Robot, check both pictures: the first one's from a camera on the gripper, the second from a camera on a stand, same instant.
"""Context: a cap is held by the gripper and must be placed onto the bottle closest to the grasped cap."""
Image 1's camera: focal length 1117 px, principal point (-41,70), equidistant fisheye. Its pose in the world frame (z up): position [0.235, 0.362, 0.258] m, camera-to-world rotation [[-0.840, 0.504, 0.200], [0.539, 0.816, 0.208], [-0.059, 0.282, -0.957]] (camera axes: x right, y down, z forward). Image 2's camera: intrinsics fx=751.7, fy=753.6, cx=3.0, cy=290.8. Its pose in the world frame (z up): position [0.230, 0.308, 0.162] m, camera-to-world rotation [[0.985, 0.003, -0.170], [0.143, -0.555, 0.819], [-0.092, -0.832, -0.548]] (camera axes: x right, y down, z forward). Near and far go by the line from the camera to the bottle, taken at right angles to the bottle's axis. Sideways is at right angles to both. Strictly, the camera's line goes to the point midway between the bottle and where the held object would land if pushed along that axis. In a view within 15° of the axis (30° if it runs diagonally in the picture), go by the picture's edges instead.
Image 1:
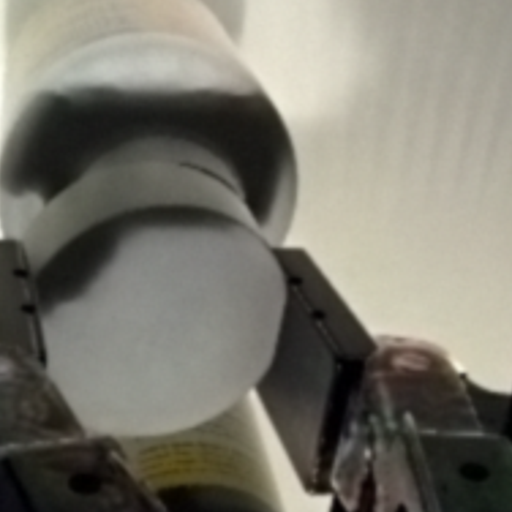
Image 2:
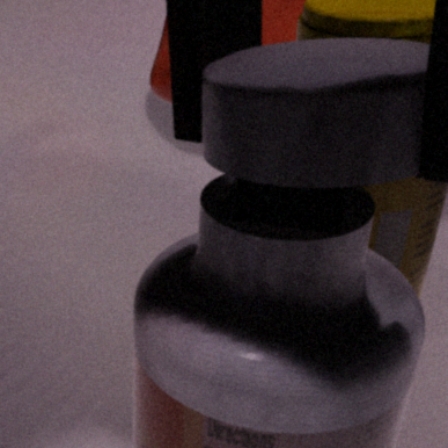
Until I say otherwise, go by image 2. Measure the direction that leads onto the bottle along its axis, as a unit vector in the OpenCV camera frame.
[0.09, 0.83, 0.55]
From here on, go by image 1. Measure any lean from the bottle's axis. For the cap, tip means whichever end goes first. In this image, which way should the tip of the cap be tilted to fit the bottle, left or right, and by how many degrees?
Right, 4 degrees
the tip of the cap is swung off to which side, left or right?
left
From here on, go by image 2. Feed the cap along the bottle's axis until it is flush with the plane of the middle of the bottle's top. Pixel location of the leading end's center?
(309,207)
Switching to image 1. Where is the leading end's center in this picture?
(139,279)
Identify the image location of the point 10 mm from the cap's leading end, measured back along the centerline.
(151,313)
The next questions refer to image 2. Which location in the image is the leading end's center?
(318,146)
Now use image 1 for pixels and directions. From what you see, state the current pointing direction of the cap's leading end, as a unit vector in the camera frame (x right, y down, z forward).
[-0.03, -0.33, 0.94]
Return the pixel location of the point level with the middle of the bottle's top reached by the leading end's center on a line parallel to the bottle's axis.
(133,245)
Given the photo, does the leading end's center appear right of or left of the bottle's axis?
Left
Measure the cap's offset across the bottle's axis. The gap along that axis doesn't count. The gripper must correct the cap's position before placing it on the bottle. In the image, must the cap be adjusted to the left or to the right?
To the right
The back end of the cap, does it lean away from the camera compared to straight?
Yes
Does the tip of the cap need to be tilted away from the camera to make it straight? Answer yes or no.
yes
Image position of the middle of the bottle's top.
(163,250)
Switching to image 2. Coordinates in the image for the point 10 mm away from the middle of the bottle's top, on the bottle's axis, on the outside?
(291,149)
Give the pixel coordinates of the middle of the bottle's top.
(284,199)
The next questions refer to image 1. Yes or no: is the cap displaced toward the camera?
Yes
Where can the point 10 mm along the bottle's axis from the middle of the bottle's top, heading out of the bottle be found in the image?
(170,278)
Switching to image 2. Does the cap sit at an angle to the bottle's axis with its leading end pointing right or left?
Right
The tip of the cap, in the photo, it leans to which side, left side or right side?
right
